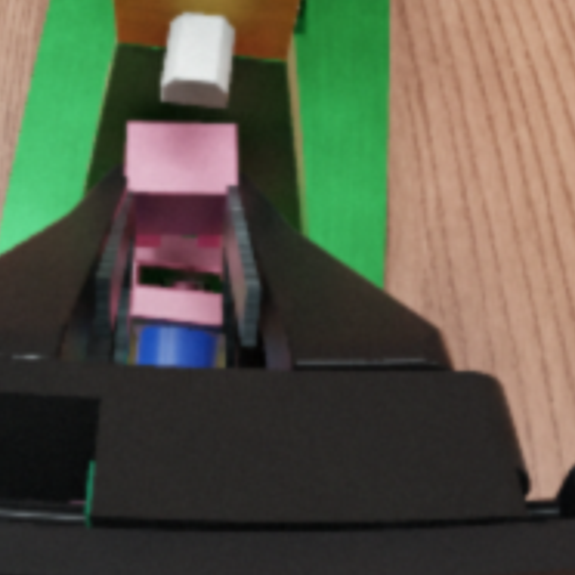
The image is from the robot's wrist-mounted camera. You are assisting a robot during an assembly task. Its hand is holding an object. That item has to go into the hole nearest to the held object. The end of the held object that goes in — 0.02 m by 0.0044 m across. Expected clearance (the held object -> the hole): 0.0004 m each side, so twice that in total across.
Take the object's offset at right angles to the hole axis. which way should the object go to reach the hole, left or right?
right

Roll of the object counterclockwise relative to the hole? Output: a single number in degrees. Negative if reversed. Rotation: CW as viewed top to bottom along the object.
+6

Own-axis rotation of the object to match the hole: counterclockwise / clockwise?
clockwise

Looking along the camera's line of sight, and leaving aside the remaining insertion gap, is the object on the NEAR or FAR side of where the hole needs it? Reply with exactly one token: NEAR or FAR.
FAR
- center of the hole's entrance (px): (183, 278)
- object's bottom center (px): (178, 242)
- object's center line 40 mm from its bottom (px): (181, 168)
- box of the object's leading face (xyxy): [135, 233, 221, 250]
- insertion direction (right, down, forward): [-0.05, 0.43, 0.90]
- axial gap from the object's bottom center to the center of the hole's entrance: 5.2 mm
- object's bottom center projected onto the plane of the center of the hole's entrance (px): (178, 249)
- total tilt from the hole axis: 0°
